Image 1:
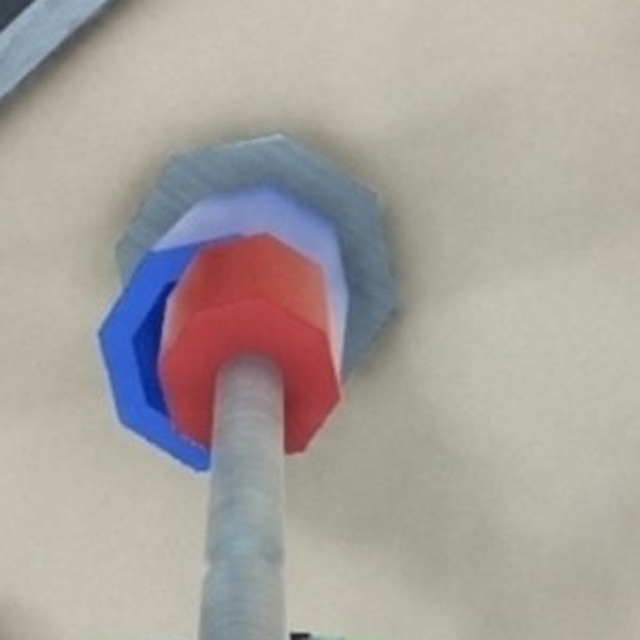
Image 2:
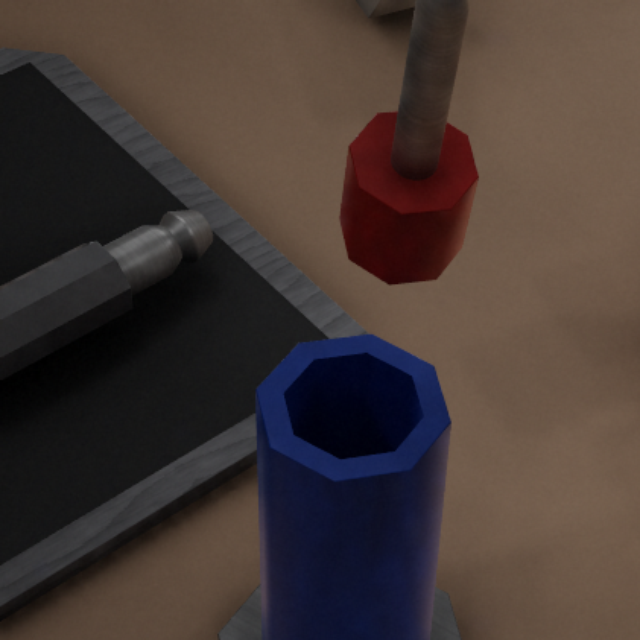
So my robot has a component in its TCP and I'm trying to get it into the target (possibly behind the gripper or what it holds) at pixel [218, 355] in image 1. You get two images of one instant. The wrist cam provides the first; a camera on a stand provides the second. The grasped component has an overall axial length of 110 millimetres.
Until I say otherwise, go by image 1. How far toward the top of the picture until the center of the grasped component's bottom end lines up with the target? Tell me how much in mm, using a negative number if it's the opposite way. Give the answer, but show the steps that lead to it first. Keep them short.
Leading end at (251, 312), target at (218, 355)
Gap along the axis ≈ 30.5 mm
Pushed straight in, it lands at (267, 277)
Its miss has a component of 79.0 px toward the top of the picture
Scale that way ≈ 7.61 px/mm
Offset = 79.0 / 7.61 = 10.4 mm
Answer: -10.4
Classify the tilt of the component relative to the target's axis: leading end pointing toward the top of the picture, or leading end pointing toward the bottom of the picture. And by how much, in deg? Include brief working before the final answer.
Leading end at (251, 312)
50 mm back along its center line: (245, 509)
If it were straight, that would be at (214, 397)
The difference has a component of 115.2 px toward the bottom of the picture
At about 10.93 px/mm, that's 115.2 / 10.93 = 10.5 mm
Its rear end leans asin(10.5 / 50) = 12° that way, so its leading end points toward the top of the picture
Answer: Up, 12°
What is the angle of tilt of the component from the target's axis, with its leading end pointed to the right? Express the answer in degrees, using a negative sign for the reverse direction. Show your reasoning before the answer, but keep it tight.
Leading end at (251, 312)
50 mm back along its center line: (245, 509)
If it were straight, that would be at (214, 397)
The difference has a component of 29.7 px to the right
At about 11.17 px/mm, that's 29.7 / 11.17 = 2.7 mm
Its rear end leans asin(2.7 / 50) = 3° that way, so its leading end points to the left
Answer: -3
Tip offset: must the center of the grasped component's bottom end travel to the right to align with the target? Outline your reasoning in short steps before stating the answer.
Leading end at (251, 312), target at (218, 355)
Gap along the axis ≈ 30.5 mm
Pushed straight in, it lands at (267, 277)
Its miss has a component of 49.6 px to the right
Scale that way ≈ 7.62 px/mm
Offset = 49.6 / 7.62 = 6.5 mm
Answer: No
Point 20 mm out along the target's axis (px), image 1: (204, 384)
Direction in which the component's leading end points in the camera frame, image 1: [-0.01, -0.47, 0.88]
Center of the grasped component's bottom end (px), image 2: (401, 234)
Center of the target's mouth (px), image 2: (354, 405)
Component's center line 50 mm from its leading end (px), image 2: (435, 41)
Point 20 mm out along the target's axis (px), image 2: (356, 325)
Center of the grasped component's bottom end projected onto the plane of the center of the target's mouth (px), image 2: (393, 358)
